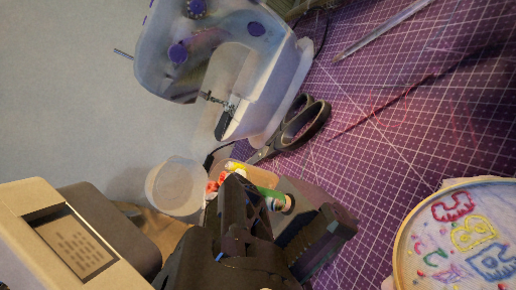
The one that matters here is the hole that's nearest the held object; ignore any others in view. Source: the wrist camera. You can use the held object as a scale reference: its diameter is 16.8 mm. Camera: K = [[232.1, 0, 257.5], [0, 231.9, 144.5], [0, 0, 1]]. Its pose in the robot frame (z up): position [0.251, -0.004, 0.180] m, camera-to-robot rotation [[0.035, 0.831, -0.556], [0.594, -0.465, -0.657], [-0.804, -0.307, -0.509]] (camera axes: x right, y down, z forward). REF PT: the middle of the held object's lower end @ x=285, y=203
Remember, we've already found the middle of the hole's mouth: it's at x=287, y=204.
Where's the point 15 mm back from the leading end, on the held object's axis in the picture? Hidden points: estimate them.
x=271, y=200
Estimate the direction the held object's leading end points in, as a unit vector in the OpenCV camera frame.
[0.81, 0.30, 0.51]
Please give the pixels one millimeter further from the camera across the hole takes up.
0.8
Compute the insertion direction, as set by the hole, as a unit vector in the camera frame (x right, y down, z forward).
[0.80, 0.31, 0.51]
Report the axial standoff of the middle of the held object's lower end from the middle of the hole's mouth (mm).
0.4
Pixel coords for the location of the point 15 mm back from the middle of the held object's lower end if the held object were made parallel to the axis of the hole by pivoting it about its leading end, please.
x=271, y=200
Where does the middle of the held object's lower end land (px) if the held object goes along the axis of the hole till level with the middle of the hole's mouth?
x=285, y=203
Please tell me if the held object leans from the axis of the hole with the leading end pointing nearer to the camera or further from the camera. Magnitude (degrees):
0°
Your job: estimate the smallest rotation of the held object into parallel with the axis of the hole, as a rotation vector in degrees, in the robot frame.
[0, 0, 0]
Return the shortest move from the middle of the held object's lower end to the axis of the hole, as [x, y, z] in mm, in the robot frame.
[1.0, 1.6, 0.0]
